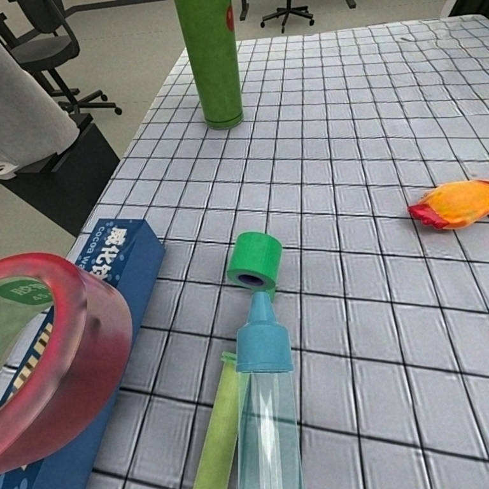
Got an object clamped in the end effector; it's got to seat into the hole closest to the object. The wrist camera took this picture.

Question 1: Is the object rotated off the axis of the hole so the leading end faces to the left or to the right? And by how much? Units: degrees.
left, 14°
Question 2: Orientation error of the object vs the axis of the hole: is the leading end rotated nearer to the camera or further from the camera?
further
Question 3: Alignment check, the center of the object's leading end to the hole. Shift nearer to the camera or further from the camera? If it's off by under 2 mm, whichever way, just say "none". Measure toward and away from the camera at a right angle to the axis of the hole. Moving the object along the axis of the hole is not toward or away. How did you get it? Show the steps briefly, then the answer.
Leading end at (260, 293), hole at (250, 280)
Gap along the axis ≈ 10.0 mm
Pushed straight in, it lands at (263, 280)
Its miss has a component of 2.5 px nearer to the camera
Scale that way ≈ 0.48 px/mm
Offset = 2.5 / 0.48 = 5.2 mm
Final answer: further
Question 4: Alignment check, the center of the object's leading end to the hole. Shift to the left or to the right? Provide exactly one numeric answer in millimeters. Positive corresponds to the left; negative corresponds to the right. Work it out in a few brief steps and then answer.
Leading end at (260, 293), hole at (250, 280)
Gap along the axis ≈ 10.0 mm
Pushed straight in, it lands at (263, 280)
Its miss has a component of 12.5 px to the right
Scale that way ≈ 1.35 px/mm
Offset = 12.5 / 1.35 = 9.3 mm
Final answer: 9.3
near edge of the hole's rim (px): (251, 275)
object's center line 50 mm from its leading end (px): (264, 376)
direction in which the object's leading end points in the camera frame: [-0.01, -0.84, 0.54]
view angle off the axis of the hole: 69°
